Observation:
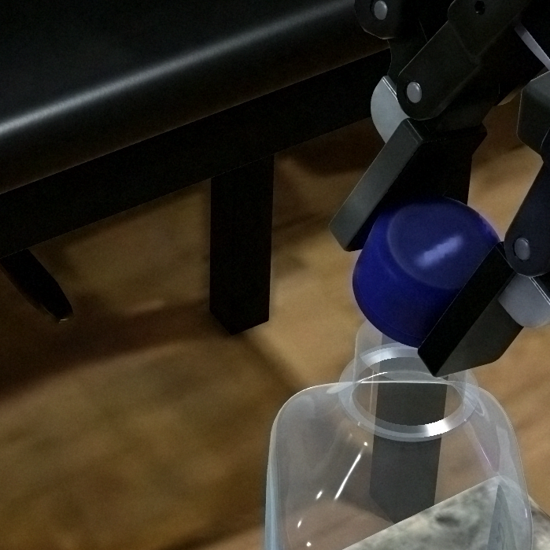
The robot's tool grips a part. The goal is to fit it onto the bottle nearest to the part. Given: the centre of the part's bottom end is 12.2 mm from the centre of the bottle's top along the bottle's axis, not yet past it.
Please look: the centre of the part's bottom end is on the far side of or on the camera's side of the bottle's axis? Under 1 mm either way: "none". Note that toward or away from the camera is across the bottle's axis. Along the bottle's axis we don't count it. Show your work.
Leading end at (419, 292), bottle at (412, 342)
Gap along the axis ≈ 12.2 mm
Pushed straight on, it lands at (415, 332)
Its miss has a component of 10.4 px away from the camera
Scale that way ≈ 3.09 px/mm
Offset = 10.4 / 3.09 = 3.4 mm
So: Far side
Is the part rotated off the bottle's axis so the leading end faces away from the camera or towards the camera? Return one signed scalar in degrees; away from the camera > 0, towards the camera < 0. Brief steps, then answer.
Leading end at (419, 292)
10 mm back along its center line: (431, 266)
If it were straight, that would be at (422, 259)
The difference has a component of 5.2 px towards the camera
At about 3.08 px/mm, that's 5.2 / 3.08 = 1.7 mm
Its top leans asin(1.7 / 10) = 10° that way, so its leading end points away from the camera
So: 10
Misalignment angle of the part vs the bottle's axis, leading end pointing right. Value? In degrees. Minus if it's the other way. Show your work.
Leading end at (419, 292)
10 mm back along its center line: (431, 266)
If it were straight, that would be at (422, 259)
The difference has a component of 9.7 px right
At about 4.61 px/mm, that's 9.7 / 4.61 = 2.1 mm
Its top leans asin(2.1 / 10) = 12° that way, so its leading end points left
So: -12
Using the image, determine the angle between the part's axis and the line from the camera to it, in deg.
39°
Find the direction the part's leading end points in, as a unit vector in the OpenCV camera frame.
[-0.18, 0.54, 0.82]
